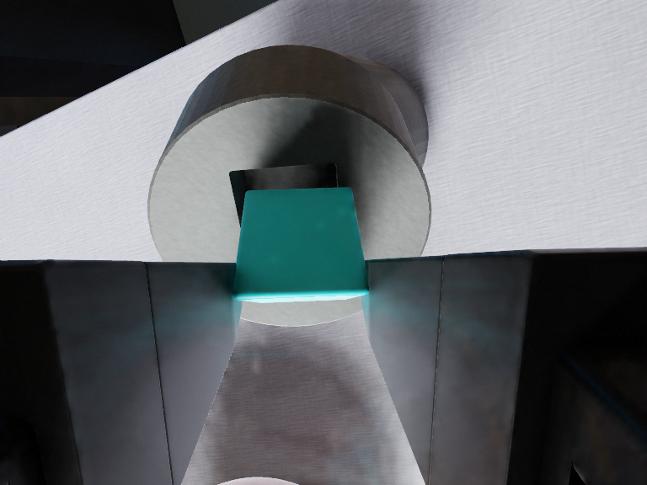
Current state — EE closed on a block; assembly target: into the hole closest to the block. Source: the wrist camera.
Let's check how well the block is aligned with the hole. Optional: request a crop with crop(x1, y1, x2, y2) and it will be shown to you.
crop(120, 100, 470, 450)
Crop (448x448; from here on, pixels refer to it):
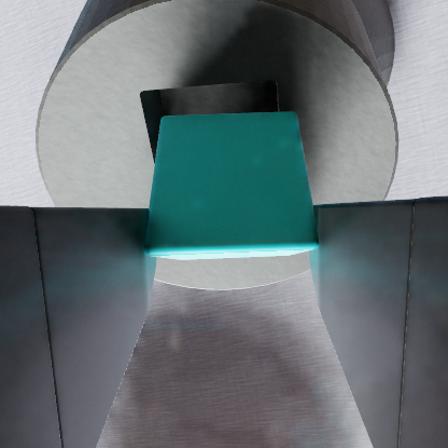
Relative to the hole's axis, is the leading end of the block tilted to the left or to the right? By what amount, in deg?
Left, 1°
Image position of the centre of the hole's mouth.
(219, 166)
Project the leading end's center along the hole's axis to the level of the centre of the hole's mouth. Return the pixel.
(232, 179)
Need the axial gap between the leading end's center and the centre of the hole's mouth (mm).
3 mm
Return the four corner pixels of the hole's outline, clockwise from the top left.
(138, 90), (277, 79), (287, 230), (170, 239)
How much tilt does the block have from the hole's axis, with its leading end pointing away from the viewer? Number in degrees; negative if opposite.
-1
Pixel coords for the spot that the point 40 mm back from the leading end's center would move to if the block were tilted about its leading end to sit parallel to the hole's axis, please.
(231, 325)
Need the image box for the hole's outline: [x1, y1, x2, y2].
[138, 79, 287, 239]
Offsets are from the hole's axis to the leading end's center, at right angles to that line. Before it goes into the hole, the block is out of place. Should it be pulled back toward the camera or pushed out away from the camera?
Pulled back
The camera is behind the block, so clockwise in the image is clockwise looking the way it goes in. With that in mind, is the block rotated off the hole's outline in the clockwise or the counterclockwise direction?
It's rotated off in the clockwise direction.
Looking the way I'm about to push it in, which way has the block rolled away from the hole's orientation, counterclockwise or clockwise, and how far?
Clockwise, 4°.
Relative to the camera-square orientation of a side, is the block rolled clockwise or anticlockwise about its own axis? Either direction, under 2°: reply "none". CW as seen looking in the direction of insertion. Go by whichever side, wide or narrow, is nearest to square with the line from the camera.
none
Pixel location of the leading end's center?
(232, 188)
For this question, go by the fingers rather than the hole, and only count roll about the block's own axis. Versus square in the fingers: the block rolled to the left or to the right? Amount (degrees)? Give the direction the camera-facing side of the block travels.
Left, 1°
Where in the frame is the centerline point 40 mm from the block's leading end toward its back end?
(235, 327)
